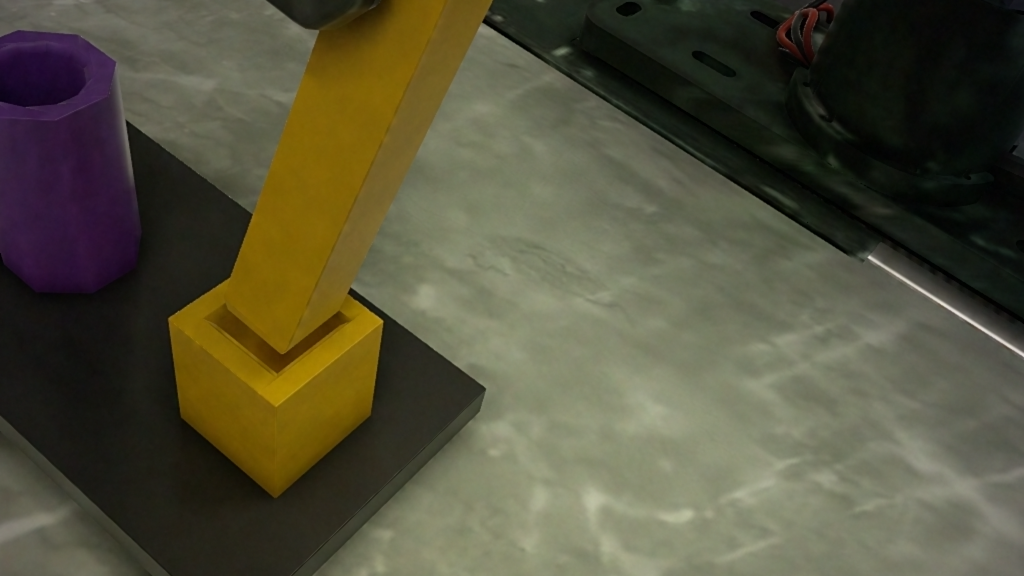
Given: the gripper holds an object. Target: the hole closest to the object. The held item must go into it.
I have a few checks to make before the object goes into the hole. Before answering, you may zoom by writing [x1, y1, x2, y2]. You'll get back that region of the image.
[40, 100, 490, 550]
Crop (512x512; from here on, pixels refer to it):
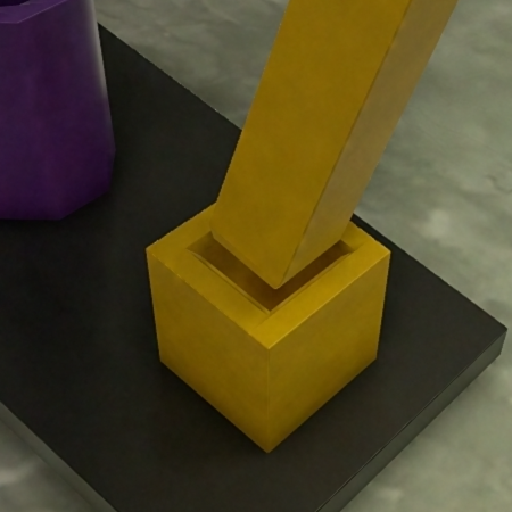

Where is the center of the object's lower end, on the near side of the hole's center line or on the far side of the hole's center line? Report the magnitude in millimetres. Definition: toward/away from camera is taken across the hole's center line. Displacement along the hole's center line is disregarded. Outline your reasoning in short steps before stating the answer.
Lower end at (270, 244), hole at (271, 249)
Gap along the axis ≈ 4.0 mm
Pushed straight in, it lands at (270, 260)
Its miss has a component of 11.2 px to the near side
Scale that way ≈ 5.1 px/mm
Offset = 11.2 / 5.1 = 2.2 mm
So: near side, 2.2 mm

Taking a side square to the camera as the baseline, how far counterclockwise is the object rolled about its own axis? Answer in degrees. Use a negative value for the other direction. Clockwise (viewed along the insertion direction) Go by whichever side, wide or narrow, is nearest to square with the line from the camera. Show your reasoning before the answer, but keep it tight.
Across its lower end, its midline runs from (238, 216) to (303, 271)
Square to the camera, that would run from (229, 227) to (311, 260)
So it's rolled about 24° clockwise
So: -24

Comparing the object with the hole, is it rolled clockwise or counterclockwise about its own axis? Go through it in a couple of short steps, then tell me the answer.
Across its lower end, its midline runs from (238, 216) to (303, 271)
Matched to the hole, that would run from (241, 215) to (300, 273)
So it's rolled about 5° counterclockwise
So: counterclockwise

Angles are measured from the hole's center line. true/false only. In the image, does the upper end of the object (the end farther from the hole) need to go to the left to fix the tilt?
true

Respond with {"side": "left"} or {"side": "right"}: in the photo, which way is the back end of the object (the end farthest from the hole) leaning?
{"side": "right"}

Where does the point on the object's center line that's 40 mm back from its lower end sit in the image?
(355, 48)

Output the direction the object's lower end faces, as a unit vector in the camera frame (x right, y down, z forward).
[-0.43, 0.63, 0.65]

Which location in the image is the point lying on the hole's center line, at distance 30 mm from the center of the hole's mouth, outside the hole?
(272, 106)

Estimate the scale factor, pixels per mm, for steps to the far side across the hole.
5.1

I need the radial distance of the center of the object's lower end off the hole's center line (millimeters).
2.2 mm
